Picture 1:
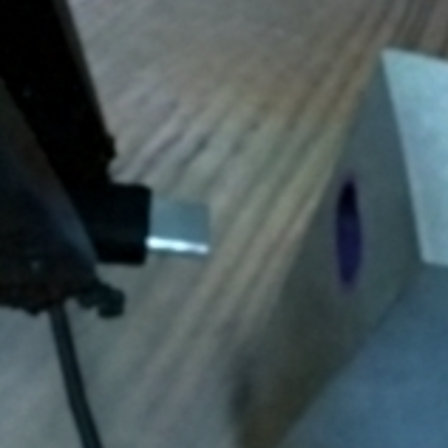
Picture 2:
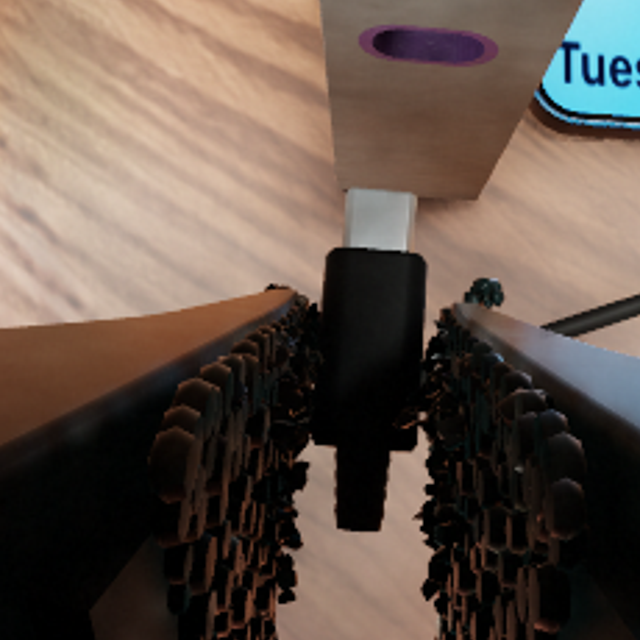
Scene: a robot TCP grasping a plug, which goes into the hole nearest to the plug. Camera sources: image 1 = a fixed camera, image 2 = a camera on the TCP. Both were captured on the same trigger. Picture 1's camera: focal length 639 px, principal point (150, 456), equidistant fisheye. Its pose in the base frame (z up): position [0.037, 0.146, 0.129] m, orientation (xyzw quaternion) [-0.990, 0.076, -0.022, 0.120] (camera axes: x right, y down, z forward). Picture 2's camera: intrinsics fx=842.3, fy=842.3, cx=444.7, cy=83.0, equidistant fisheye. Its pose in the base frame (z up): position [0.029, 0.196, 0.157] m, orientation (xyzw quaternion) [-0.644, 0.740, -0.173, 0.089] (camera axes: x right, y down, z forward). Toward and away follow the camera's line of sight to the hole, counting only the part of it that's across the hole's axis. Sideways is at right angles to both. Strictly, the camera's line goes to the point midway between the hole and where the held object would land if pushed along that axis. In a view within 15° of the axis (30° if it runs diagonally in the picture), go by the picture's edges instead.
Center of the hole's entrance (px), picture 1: (347, 231)
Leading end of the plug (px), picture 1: (209, 231)
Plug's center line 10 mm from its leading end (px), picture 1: (130, 223)
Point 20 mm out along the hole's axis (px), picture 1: (175, 213)
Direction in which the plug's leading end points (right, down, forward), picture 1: [0.99, 0.07, 0.08]
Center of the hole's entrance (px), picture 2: (428, 46)
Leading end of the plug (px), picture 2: (381, 192)
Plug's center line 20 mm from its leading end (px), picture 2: (369, 361)
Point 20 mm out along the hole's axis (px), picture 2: (416, 217)
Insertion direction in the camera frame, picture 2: [0.06, -0.92, 0.38]
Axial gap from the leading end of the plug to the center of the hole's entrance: 15.3 mm
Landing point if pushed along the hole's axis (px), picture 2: (391, 72)
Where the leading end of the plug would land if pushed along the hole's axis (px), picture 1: (325, 243)
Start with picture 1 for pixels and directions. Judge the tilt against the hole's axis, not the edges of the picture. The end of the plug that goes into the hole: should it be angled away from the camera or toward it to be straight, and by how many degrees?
Toward the camera, 3°
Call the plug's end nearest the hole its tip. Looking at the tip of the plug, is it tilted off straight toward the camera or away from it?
Away
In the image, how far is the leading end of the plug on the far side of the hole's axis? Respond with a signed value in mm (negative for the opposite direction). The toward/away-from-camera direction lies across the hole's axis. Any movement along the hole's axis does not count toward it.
9.4
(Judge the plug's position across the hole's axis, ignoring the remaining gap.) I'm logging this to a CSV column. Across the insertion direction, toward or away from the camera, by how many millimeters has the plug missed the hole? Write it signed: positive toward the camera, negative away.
-9.4
